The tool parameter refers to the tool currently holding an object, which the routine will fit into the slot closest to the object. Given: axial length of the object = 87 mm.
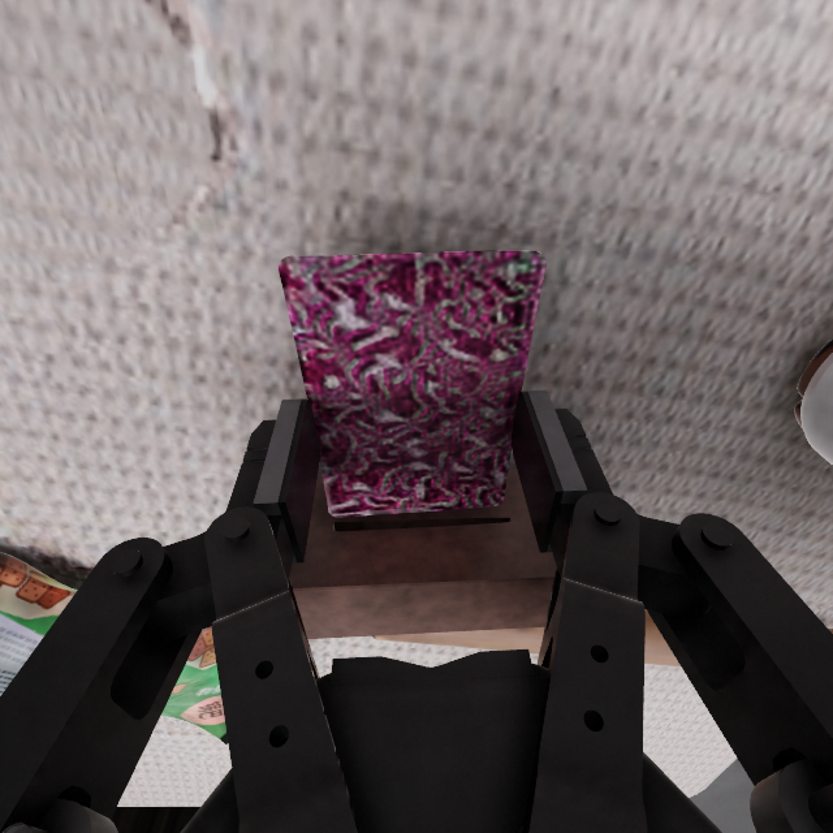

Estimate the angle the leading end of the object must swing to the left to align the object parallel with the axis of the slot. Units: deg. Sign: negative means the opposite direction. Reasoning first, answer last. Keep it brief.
Leading end at (417, 511)
50 mm back along its center line: (415, 392)
If it were straight, that would be at (421, 377)
The difference has a component of 5.6 px to the left
At about 3.76 px/mm, that's 5.6 / 3.76 = 1.5 mm
Its back end leans asin(1.5 / 50) = 2° that way, so its leading end points to the right
So: 2
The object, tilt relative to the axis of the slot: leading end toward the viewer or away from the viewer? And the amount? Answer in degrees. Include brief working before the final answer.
If it were straight, the object would be seen about 46° from end-on
It's seen about 38° from end-on
Its back end leans 46 - 38 = 8° toward the viewer, so its leading end points away from the viewer
So: away, 8°
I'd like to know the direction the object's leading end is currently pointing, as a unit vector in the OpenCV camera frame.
[0.01, 0.75, 0.66]
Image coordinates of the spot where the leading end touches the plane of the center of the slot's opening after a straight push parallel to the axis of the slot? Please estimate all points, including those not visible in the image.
(416, 524)
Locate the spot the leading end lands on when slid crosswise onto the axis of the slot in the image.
(424, 511)
